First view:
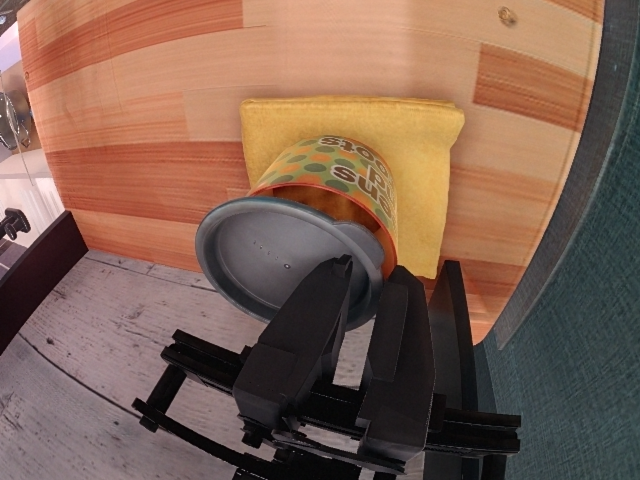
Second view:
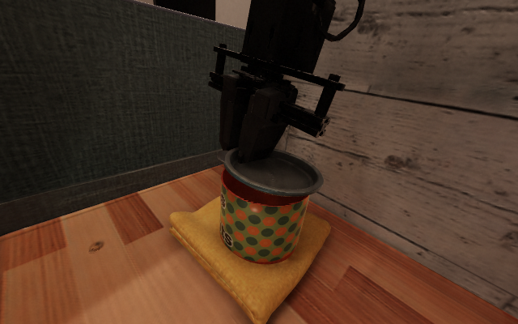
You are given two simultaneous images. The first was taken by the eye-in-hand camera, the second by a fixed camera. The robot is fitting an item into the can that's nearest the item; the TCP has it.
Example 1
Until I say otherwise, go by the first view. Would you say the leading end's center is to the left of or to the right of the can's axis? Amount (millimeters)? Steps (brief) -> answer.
Leading end at (288, 268), can at (307, 263)
Gap along the axis ≈ 5.7 mm
Pushed straight in, it lands at (293, 257)
Its miss has a component of 15.1 px to the left
Scale that way ≈ 2.79 px/mm
Offset = 15.1 / 2.79 = 5.4 mm
Answer: 5.4 mm left
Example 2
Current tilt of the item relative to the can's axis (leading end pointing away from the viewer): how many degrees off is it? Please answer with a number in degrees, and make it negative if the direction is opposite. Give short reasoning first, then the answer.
Leading end at (288, 268)
10 mm back along its center line: (279, 290)
If it were straight, that would be at (280, 288)
The difference has a component of 2.1 px away from the viewer
At about 1.97 px/mm, that's 2.1 / 1.97 = 1.1 mm
Its back end leans asin(1.1 / 10) = 6° that way, so its leading end points toward the viewer
Answer: -6
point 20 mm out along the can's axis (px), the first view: (292, 304)
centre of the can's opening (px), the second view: (266, 176)
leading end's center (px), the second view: (271, 173)
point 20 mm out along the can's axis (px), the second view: (270, 151)
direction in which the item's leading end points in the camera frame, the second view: [-0.20, 0.90, 0.40]
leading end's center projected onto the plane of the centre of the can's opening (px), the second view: (270, 180)
